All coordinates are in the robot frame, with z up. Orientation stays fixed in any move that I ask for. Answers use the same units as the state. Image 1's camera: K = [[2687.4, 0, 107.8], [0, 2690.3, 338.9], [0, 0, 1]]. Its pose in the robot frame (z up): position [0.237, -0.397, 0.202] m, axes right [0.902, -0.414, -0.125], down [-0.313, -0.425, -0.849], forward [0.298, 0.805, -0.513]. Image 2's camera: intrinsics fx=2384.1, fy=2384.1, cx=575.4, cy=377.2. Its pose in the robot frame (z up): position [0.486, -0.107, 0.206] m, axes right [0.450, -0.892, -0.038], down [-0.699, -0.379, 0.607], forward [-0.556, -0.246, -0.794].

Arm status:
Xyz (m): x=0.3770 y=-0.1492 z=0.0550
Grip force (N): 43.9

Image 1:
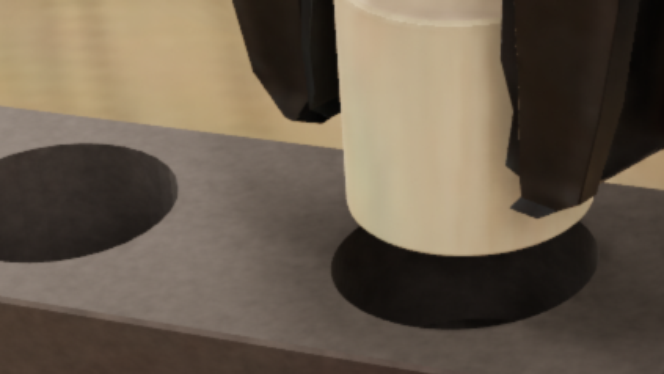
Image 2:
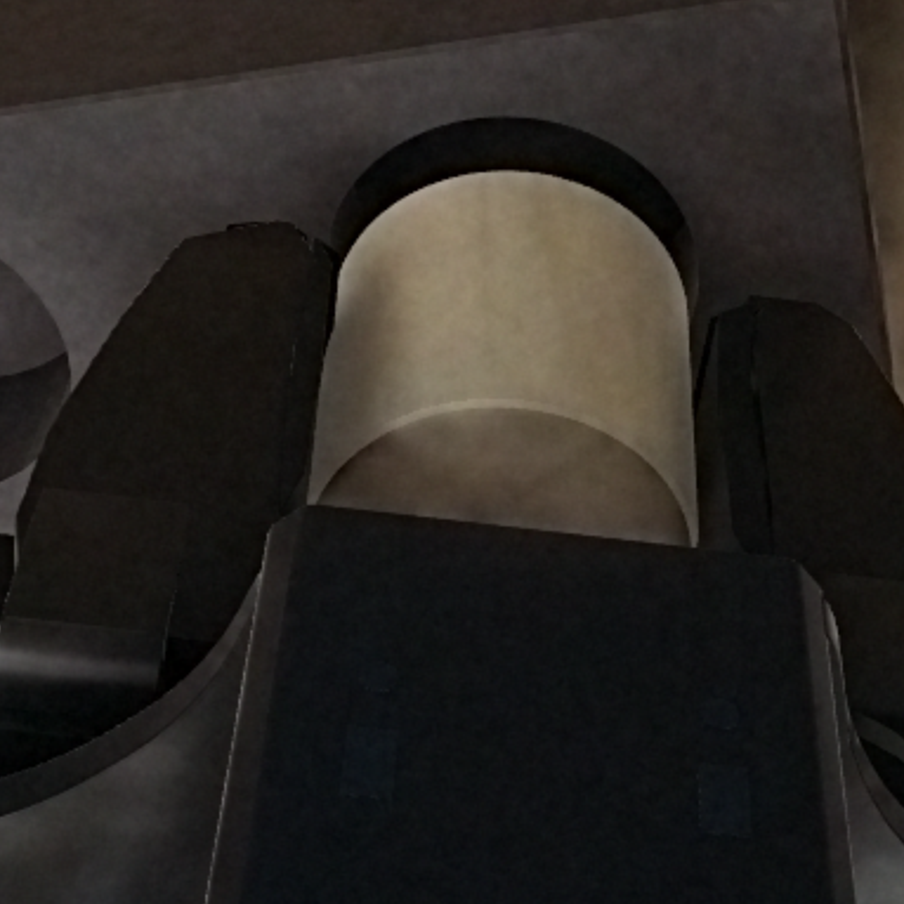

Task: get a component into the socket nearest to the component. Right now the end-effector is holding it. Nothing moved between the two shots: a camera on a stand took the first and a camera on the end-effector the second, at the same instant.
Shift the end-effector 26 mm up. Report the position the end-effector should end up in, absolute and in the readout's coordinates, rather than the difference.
x=0.3770 y=-0.1492 z=0.0810
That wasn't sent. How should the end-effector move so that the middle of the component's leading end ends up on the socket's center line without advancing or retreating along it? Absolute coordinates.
x=0.3754 y=-0.1496 z=0.0550
